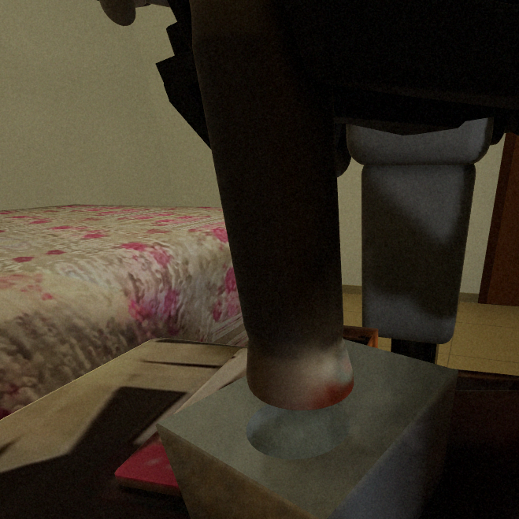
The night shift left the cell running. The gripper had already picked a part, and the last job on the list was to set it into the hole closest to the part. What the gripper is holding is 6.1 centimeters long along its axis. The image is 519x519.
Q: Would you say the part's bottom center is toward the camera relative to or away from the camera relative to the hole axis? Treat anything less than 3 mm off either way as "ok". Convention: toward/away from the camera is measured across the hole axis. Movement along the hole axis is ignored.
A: toward

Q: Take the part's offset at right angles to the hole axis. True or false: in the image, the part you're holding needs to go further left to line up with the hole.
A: True

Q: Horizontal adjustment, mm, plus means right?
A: -1.9 mm

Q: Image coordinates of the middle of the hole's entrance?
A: [298, 423]

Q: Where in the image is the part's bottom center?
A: [303, 383]

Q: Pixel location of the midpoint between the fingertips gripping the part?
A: [234, 23]

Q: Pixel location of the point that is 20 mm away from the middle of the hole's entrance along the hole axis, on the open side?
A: [289, 344]

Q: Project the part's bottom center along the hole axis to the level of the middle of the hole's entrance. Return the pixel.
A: [308, 437]

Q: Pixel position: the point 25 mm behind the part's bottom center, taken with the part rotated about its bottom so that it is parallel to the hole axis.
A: [289, 250]

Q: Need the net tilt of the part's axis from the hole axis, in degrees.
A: 0°

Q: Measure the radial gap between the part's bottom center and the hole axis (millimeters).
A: 5.7 mm
